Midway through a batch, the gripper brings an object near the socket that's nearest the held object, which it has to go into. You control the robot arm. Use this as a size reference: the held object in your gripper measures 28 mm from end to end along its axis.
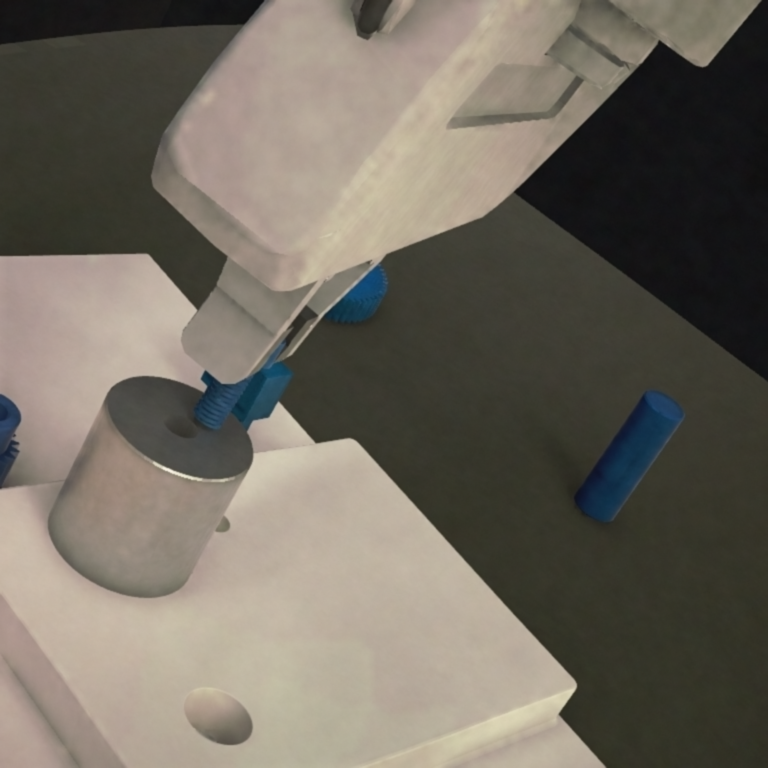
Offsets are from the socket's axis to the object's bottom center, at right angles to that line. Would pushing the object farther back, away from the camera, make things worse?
Yes
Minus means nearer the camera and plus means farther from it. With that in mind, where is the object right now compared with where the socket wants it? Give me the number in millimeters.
+6.1 mm
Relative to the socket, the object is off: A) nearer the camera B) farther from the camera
B
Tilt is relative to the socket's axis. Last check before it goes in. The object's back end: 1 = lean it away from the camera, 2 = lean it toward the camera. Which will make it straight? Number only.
2
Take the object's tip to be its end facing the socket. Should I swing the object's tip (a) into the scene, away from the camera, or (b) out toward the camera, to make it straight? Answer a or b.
a
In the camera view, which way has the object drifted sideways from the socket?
To the right
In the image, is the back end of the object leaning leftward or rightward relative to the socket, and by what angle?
Rightward, 4°
